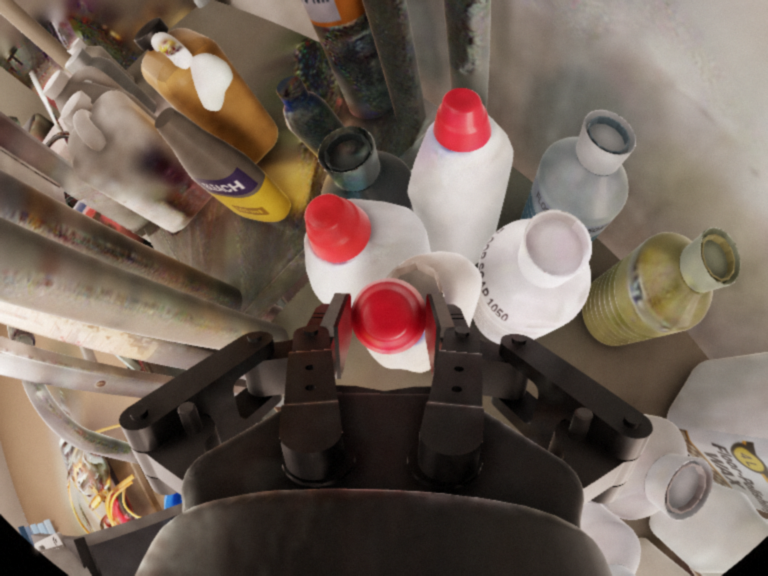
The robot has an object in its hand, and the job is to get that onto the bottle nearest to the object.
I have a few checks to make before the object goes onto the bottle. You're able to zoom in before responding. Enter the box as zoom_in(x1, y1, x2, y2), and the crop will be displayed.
zoom_in(280, 210, 490, 420)
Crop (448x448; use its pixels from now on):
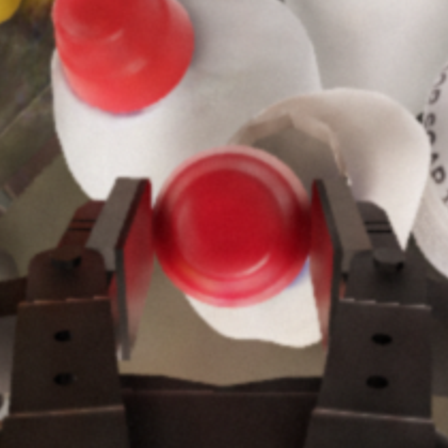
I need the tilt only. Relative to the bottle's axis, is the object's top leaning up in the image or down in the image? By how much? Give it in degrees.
9° down
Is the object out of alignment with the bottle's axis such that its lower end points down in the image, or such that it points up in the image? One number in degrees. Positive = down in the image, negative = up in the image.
-9
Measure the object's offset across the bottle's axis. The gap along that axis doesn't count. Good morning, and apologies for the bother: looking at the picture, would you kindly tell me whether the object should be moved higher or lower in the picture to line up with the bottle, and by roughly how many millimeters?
Higher, by 13.1 mm
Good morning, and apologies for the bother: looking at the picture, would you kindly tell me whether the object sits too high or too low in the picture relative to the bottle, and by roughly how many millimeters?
Too low, by 13.1 mm
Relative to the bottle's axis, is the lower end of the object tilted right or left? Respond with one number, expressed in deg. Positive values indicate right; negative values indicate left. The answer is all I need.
-8
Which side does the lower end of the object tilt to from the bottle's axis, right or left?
Left
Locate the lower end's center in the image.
[232, 226]
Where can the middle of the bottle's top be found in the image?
[283, 169]
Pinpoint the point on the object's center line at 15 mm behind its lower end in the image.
[229, 226]
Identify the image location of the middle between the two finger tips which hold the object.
[230, 232]
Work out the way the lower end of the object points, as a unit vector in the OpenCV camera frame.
[0.05, 0.09, 1.00]
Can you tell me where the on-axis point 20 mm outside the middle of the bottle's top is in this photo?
[271, 145]
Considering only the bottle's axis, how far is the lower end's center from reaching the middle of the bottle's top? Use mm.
Unclear when looking along the axis: probably 0 to 14 mm. A side view would help.
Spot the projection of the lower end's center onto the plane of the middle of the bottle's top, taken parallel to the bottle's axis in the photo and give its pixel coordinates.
[235, 229]
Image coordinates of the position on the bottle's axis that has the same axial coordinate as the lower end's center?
[281, 165]
